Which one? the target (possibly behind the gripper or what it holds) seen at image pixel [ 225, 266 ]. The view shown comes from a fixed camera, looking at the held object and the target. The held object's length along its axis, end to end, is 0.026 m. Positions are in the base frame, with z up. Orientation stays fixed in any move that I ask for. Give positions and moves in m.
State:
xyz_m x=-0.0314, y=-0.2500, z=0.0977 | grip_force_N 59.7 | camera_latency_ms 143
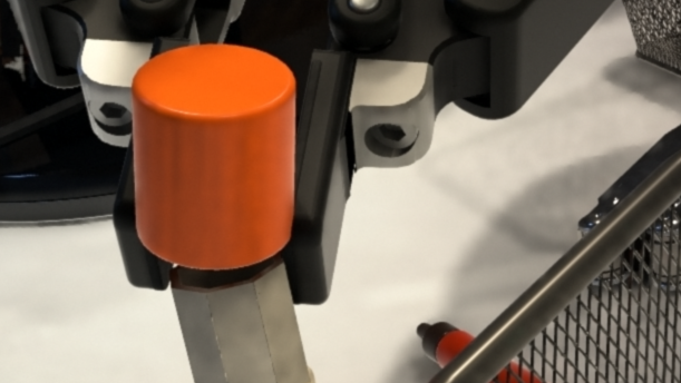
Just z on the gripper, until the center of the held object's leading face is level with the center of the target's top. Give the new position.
x=-0.0314, y=-0.2500, z=0.0916
